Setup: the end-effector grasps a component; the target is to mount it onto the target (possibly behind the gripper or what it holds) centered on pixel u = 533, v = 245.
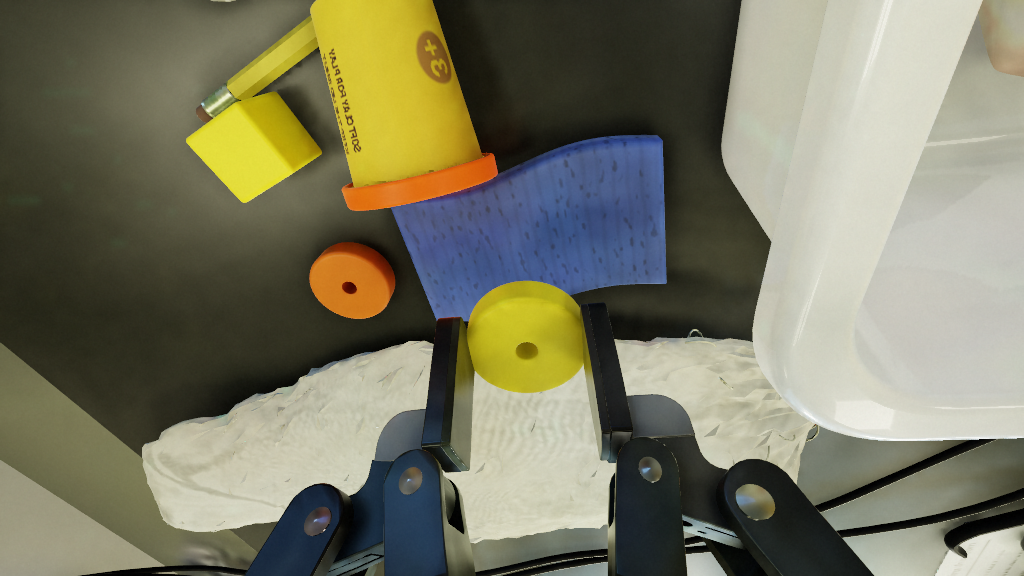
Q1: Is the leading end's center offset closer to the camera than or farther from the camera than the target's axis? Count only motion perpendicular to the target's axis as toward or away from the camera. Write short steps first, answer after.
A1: Leading end at (526, 328), target at (533, 245)
Gap along the axis ≈ 51.1 mm
Pushed straight on, it lands at (527, 251)
Its miss has a component of 5.6 px farther from the camera
Scale that way ≈ 2.15 px/mm
Offset = 5.6 / 2.15 = 2.6 mm
Answer: farther
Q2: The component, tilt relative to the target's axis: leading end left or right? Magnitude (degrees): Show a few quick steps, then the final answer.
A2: Leading end at (526, 328)
10 mm back along its center line: (526, 349)
If it were straight, that would be at (526, 349)
The difference has a component of 0.4 px right
At about 3.42 px/mm, that's 0.4 / 3.42 = 0.1 mm
Its back end leans asin(0.1 / 10) = 1° that way, so its leading end points left
Answer: left, 1°
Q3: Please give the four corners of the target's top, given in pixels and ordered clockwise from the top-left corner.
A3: (380, 203), (661, 128), (673, 283), (440, 330)
